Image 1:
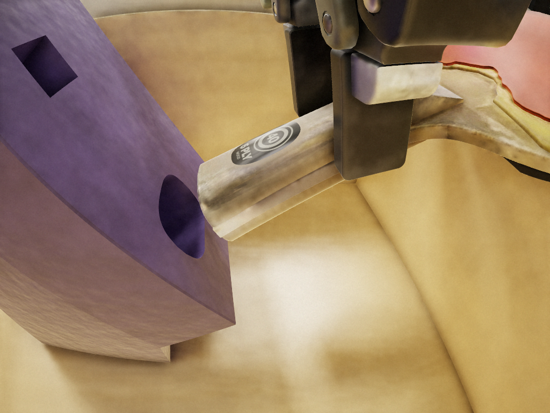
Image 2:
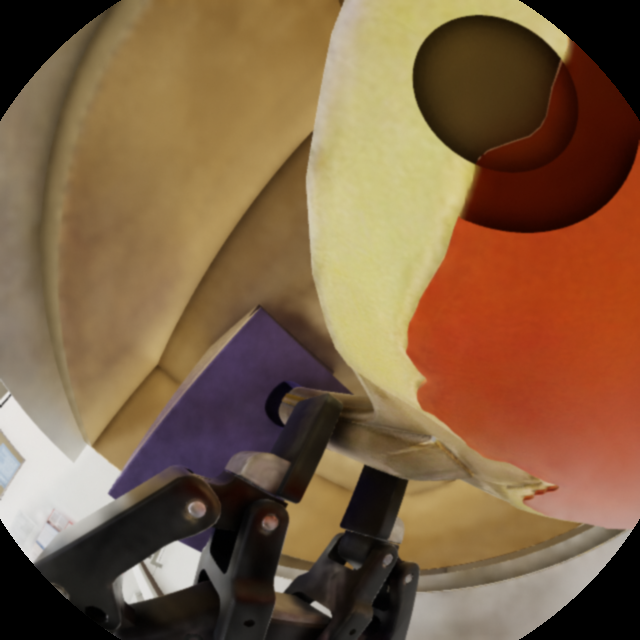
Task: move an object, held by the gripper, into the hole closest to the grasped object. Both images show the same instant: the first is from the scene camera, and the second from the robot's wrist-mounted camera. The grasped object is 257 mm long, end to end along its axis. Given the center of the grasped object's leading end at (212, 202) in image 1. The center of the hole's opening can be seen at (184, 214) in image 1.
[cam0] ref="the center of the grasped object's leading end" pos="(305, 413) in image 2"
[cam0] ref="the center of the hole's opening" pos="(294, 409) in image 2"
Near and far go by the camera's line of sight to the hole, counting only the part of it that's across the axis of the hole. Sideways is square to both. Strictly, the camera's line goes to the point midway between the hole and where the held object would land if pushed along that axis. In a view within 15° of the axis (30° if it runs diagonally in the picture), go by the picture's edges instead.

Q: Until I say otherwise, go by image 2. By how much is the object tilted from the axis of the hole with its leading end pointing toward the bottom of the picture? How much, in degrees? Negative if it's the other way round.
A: 1.7
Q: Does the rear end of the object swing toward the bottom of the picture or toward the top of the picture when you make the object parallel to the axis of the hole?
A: down
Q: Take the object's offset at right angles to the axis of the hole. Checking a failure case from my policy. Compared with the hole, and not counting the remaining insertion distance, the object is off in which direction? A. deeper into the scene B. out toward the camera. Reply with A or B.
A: A
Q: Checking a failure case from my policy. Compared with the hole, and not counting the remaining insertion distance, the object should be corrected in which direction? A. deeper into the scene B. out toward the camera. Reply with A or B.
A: B
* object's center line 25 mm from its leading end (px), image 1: (270, 173)
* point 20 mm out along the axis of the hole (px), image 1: (225, 192)
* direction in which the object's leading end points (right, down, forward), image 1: [-0.89, 0.42, 0.16]
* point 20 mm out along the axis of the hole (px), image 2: (307, 414)
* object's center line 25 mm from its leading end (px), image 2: (326, 420)
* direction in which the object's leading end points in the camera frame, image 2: [-0.46, 0.18, 0.87]
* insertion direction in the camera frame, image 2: [-0.45, 0.16, 0.88]
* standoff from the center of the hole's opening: 13.8 mm
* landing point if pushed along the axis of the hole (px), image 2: (296, 410)
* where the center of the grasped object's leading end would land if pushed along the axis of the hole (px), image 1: (184, 218)
